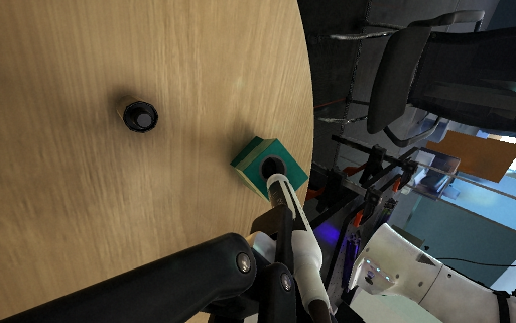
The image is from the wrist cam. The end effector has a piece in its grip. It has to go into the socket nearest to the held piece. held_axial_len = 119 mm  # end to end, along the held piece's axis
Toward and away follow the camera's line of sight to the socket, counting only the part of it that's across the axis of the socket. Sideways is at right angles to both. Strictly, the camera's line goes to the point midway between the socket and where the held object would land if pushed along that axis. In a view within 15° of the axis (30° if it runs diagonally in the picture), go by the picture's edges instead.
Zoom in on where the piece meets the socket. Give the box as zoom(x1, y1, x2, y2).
zoom(220, 120, 330, 230)
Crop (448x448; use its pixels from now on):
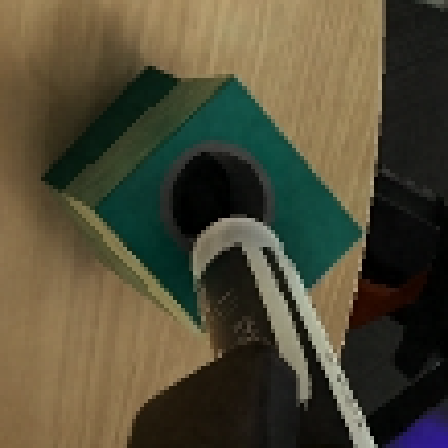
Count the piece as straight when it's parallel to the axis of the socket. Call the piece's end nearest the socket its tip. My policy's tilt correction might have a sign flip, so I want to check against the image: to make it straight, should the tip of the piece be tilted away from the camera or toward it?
The tip should be tilted toward the camera.
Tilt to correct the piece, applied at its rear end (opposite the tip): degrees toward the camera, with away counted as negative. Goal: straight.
-9°
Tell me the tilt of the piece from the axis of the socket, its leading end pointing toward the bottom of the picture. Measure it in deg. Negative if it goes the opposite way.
-15
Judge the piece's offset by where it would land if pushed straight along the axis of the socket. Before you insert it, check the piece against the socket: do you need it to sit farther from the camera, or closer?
Closer
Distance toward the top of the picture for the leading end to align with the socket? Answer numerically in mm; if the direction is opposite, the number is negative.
+9.6
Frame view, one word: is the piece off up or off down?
down
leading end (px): (238, 259)
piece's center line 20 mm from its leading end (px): (251, 298)
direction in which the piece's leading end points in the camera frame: [-0.03, -0.25, 0.97]
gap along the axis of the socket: 4.8 mm
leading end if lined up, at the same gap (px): (228, 202)
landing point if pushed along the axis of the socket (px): (230, 255)
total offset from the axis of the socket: 11.4 mm
